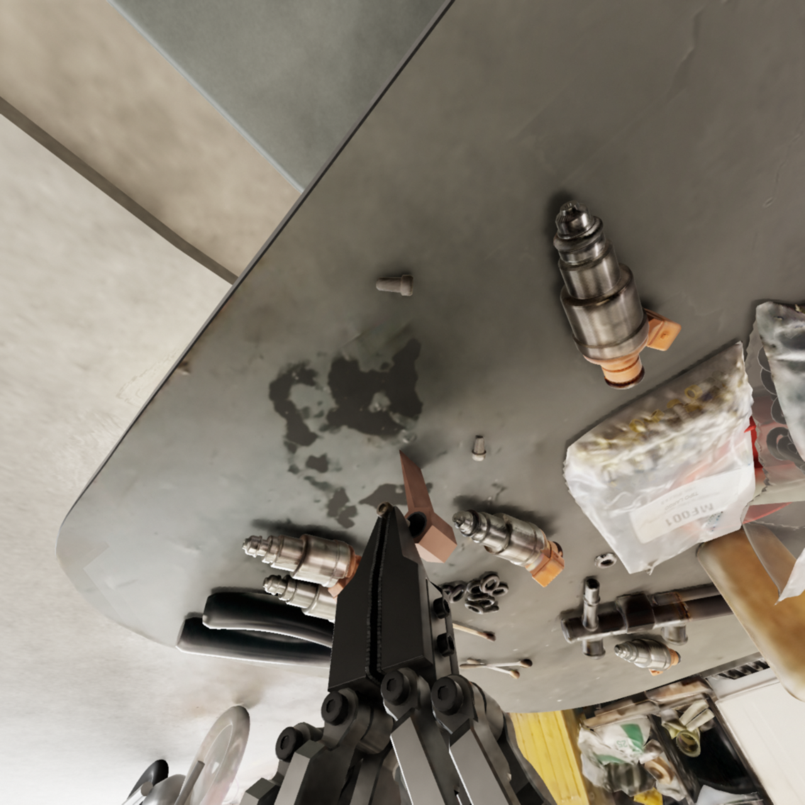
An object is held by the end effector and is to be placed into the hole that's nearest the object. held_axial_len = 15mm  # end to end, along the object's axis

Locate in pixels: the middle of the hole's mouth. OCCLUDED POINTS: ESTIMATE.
[414, 524]

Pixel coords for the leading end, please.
[407, 525]

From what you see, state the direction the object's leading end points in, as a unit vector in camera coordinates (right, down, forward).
[0.62, 0.58, 0.53]

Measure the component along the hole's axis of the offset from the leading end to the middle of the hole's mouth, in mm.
2

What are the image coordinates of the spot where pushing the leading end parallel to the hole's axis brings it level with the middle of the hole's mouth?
[410, 528]

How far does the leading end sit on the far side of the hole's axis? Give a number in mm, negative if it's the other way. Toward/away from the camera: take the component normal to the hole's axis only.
+1

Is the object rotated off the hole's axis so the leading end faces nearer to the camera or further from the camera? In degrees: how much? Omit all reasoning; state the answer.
2° nearer

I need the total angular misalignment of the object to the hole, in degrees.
3
